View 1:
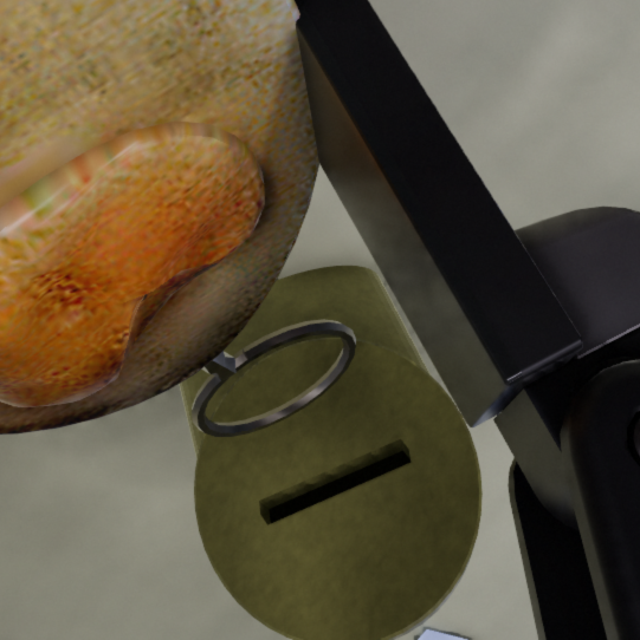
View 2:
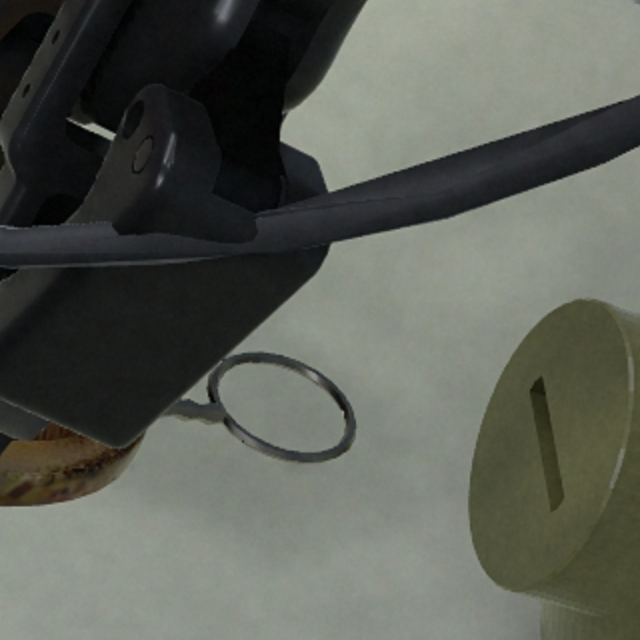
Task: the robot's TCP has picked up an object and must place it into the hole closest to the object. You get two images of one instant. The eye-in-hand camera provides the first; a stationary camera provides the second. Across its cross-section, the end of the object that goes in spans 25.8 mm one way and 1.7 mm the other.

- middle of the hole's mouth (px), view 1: (334, 481)
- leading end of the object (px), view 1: (292, 409)
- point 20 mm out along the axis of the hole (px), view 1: (323, 464)
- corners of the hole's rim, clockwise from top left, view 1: (256, 501), (403, 437), (413, 460), (264, 526)
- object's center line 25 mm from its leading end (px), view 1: (257, 348)
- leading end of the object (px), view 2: (355, 420)
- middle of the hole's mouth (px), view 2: (546, 443)
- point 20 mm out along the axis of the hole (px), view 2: (443, 411)
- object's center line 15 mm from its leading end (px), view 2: (270, 405)
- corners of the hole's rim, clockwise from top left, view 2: (541, 372), (565, 500), (551, 515), (529, 388)
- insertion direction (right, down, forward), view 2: [0.88, 0.29, 0.38]
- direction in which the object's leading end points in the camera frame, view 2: [0.94, 0.18, 0.30]
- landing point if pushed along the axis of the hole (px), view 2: (526, 472)
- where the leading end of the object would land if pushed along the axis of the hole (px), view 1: (315, 446)
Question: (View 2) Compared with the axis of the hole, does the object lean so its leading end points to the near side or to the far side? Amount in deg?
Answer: 5° to the near side
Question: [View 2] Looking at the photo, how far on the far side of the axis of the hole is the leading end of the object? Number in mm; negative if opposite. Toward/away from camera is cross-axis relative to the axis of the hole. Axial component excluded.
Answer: 3.8
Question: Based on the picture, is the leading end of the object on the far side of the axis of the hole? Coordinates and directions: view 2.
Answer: yes
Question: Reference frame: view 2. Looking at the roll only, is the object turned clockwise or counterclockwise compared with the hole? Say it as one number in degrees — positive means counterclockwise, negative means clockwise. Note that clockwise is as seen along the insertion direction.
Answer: 6
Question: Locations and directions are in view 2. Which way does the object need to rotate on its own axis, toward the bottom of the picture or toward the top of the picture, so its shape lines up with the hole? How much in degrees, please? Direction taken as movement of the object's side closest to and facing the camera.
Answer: 6° down
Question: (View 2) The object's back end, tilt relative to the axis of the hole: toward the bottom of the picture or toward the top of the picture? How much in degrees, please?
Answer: 7° down
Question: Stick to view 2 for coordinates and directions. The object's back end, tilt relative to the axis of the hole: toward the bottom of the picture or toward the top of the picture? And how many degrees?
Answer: 7° down
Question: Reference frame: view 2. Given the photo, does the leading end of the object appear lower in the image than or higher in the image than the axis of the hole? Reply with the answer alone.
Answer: lower
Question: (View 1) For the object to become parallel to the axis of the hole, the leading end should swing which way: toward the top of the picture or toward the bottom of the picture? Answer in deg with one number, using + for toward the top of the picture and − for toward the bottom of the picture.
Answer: 7
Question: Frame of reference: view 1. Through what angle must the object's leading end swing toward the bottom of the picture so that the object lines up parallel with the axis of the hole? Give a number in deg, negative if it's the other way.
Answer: -7
